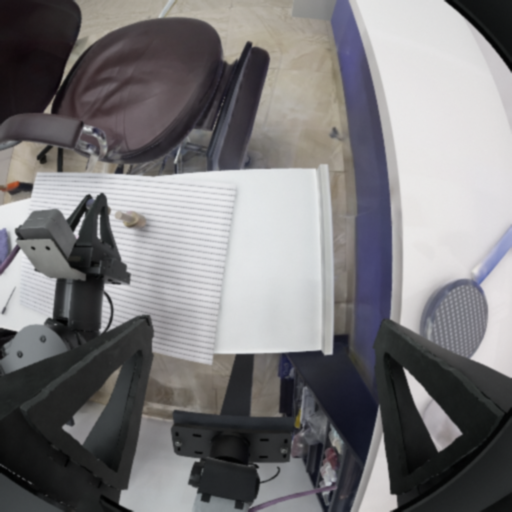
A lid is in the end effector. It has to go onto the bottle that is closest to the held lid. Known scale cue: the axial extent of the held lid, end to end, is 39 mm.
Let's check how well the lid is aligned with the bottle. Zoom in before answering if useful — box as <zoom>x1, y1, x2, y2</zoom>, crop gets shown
<zoom>60, 160, 160, 260</zoom>
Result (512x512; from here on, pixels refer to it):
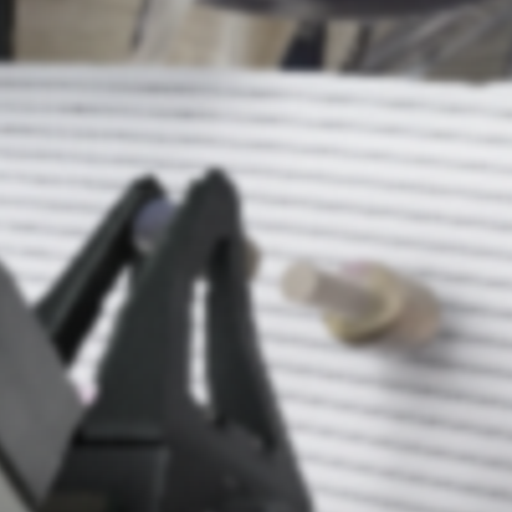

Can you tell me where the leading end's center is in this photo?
(237, 263)

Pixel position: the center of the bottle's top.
(297, 282)

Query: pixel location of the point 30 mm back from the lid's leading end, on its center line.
(174, 234)

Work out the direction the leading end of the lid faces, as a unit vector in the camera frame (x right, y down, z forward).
[-0.01, 0.08, 1.00]

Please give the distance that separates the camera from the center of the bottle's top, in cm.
39.0 cm

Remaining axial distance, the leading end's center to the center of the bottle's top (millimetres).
Can't tell exactly from this far: about 21 to 61 mm. A closer look would help.

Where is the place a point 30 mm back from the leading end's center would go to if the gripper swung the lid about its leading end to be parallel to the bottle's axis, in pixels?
(171, 242)

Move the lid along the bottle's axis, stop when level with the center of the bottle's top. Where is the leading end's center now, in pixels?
(297, 283)

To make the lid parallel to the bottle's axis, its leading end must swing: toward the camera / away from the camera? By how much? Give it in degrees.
0°

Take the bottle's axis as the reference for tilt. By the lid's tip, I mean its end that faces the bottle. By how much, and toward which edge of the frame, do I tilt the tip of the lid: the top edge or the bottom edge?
4° toward the top edge

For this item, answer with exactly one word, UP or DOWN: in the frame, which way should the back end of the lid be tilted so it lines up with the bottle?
DOWN
